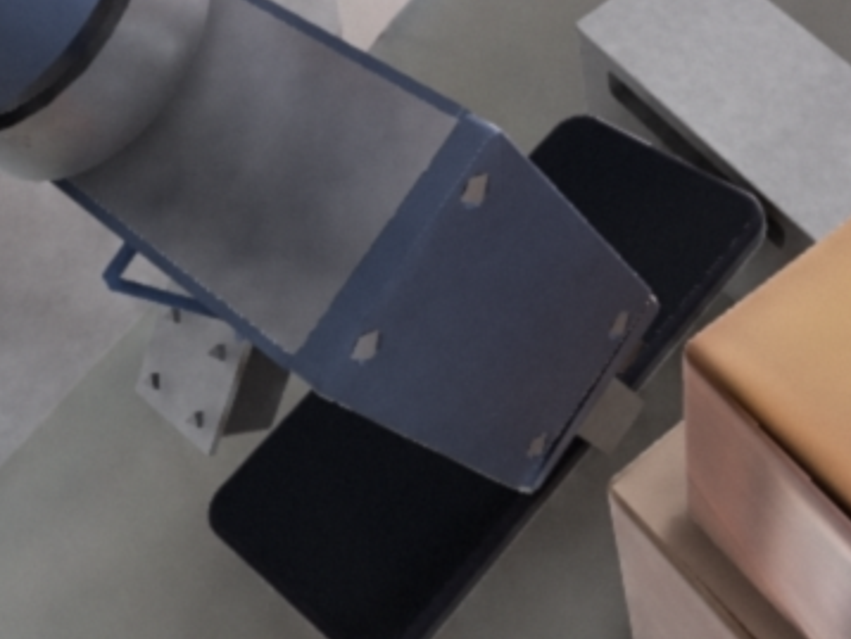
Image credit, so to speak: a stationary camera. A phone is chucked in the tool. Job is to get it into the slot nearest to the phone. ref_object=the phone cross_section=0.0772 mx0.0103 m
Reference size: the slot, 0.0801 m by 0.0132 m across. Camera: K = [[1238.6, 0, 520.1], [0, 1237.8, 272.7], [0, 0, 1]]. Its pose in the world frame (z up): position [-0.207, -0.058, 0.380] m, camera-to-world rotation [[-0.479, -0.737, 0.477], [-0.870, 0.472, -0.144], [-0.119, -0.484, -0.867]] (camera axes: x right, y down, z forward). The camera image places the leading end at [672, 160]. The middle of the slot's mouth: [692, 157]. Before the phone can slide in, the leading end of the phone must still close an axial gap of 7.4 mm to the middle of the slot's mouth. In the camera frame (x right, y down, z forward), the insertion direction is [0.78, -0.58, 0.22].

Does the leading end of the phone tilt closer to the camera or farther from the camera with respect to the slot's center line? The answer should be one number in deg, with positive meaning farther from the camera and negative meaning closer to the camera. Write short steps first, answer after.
If it were straight, the phone would be seen about 69° from end-on
It's seen about 65° from end-on
Its back end leans 69 - 65 = 4° closer to the camera, so its leading end points farther from the camera
Answer: 4
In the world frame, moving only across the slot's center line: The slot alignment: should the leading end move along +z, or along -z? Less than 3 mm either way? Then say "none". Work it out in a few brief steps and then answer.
Move down in the image ≈ 2.7 mm, along [-0.88, -0.14, -0.46]
Move farther from the camera ≈ 4.1 mm, along [0.45, 0.07, -0.89]
z: 2.7 × -0.46 + 4.1 × -0.89 = -4.9 mm
Answer: -z
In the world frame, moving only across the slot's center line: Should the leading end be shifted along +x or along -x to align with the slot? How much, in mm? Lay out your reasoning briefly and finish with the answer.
Move down in the image ≈ 2.7 mm, along [-0.88, -0.14, -0.46]
Move farther from the camera ≈ 4.1 mm, along [0.45, 0.07, -0.89]
x: 2.7 × -0.88 + 4.1 × 0.45 = -0.5 mm
Answer: -x, 0.5 mm
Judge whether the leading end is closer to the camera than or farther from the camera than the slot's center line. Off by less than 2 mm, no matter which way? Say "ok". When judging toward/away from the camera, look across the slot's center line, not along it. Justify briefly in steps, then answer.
Leading end at [672, 160], slot at [692, 157]
Gap along the axis ≈ 7.4 mm
Pushed straight in, it lands at [691, 146]
Its miss has a component of 5.2 px closer to the camera
Scale that way ≈ 1.26 px/mm
Offset = 5.2 / 1.26 = 4.1 mm
Answer: Closer
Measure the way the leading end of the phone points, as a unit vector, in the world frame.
[0.35, -0.94, 0.03]
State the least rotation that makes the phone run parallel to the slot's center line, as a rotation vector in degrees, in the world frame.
[2, 0, -12]
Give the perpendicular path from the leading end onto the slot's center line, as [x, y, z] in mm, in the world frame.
[-0.5, -0.1, -4.9]
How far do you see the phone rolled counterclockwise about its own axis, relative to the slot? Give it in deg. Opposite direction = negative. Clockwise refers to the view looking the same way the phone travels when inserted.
9
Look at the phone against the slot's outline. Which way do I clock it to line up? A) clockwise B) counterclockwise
A
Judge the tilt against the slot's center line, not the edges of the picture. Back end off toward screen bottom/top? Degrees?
Toward screen bottom, 11°
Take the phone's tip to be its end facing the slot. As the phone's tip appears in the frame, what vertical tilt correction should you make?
Tip tilted down
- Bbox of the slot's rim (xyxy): [606, 67, 785, 252]
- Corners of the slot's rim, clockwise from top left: [606, 67], [785, 229], [782, 252], [609, 92]
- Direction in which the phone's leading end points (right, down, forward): [0.64, -0.71, 0.28]
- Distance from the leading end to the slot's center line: 4.9 mm
